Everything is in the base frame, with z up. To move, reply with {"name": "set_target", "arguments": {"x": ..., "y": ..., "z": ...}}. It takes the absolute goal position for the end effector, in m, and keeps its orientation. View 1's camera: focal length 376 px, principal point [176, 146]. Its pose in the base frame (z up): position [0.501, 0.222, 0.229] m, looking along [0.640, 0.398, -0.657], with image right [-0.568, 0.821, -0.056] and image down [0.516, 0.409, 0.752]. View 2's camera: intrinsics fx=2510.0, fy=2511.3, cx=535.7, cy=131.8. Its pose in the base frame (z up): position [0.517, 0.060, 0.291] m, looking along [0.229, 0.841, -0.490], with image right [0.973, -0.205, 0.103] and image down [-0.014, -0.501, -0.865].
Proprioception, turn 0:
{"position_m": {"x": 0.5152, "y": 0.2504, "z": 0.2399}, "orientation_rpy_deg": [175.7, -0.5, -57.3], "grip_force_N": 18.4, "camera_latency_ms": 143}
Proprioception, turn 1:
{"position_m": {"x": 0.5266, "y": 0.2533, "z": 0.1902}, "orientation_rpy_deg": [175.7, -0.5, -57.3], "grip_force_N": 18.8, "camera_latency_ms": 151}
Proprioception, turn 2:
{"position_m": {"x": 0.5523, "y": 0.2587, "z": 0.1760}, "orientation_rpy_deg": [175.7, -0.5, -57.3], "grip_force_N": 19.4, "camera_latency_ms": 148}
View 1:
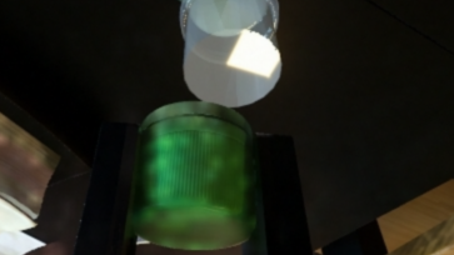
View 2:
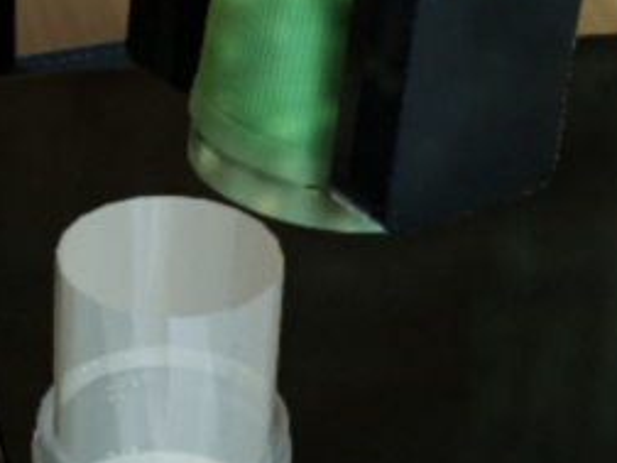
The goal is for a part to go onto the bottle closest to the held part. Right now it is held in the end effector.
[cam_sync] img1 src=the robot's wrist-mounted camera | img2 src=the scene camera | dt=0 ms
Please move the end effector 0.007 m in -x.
{"name": "set_target", "arguments": {"x": 0.5453, "y": 0.2587, "z": 0.1760}}

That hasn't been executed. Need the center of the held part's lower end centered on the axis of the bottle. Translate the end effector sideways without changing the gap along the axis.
{"name": "set_target", "arguments": {"x": 0.5386, "y": 0.2579, "z": 0.1760}}
